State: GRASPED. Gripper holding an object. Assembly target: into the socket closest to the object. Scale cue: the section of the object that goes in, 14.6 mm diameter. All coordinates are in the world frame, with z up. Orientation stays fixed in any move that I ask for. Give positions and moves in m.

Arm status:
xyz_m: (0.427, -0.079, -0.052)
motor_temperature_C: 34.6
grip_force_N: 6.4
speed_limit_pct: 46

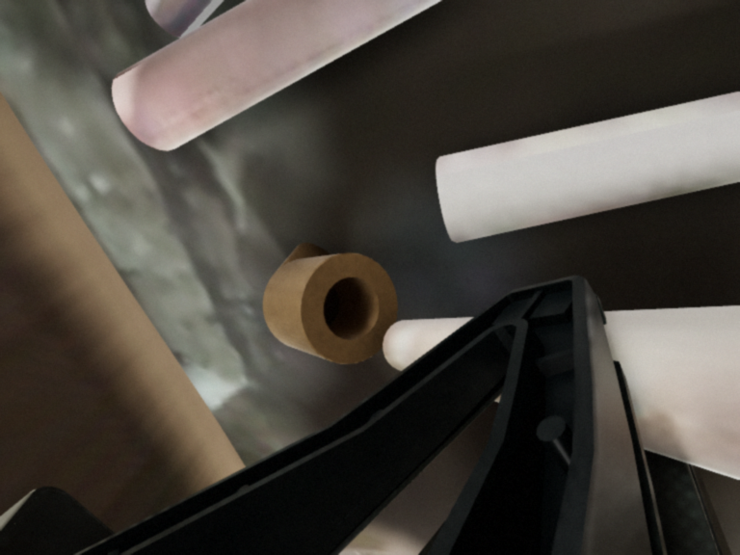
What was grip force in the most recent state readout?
6.4 N

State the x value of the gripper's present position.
0.427 m
